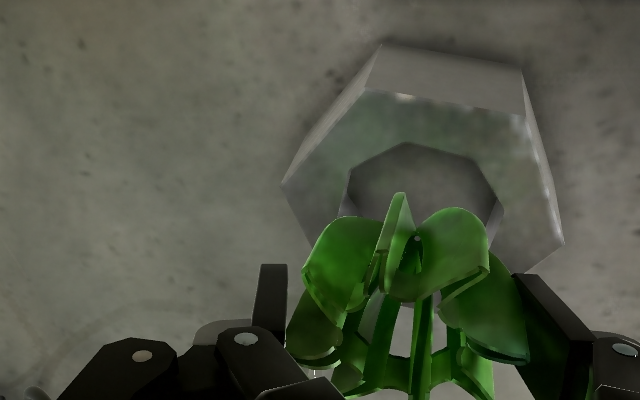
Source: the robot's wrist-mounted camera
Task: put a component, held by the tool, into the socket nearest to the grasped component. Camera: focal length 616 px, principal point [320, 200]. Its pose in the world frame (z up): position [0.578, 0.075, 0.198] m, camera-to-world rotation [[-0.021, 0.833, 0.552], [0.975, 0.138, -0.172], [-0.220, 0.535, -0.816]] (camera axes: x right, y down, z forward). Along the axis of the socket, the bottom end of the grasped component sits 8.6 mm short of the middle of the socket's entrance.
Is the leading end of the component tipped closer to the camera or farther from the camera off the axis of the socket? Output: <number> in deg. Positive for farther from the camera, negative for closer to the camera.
+2
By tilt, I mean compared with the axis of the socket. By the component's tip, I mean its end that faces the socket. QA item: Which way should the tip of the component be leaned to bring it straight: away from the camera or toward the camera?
The tip should be leaned 2° toward the camera.
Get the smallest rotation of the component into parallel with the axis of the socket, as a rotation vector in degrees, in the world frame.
[0, 2, 0]
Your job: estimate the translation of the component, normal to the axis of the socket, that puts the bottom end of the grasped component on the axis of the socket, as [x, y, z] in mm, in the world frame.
[-2.5, -1.0, 0.0]
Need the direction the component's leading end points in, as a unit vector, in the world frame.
[0.04, 0.01, -1.00]
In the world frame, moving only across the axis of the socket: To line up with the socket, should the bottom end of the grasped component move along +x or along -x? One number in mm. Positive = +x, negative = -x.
-2.5
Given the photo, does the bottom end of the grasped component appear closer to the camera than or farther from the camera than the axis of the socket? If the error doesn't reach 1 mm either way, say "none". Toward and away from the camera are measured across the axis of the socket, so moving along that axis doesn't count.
farther
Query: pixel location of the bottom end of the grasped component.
[417, 238]
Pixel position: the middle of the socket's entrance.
[417, 215]
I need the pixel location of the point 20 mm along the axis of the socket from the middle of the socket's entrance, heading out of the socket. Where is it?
[411, 254]
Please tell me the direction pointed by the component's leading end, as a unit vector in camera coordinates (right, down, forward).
[0.23, -0.50, 0.84]
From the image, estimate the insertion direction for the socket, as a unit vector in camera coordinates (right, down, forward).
[0.22, -0.54, 0.82]
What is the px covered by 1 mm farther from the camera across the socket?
2.6
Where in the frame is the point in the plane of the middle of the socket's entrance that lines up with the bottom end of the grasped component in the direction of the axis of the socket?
[419, 222]
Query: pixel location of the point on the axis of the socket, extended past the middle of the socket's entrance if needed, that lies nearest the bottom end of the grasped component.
[415, 231]
